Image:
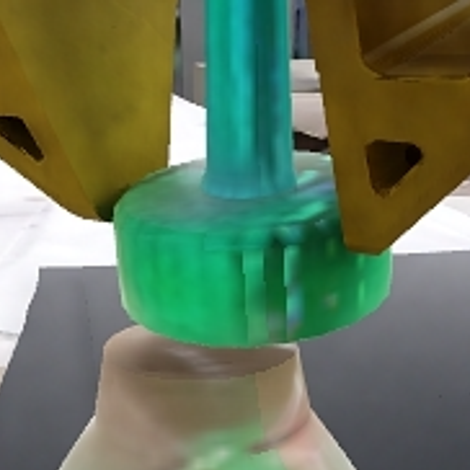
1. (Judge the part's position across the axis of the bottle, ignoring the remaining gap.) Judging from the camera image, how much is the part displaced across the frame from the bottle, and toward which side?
6.7 mm toward the right

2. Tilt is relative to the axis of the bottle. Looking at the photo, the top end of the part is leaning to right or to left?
left

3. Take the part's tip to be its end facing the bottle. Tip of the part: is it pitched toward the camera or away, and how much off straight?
Away, 6°

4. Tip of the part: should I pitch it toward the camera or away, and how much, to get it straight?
Toward, 6°

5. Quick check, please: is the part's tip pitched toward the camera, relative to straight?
No
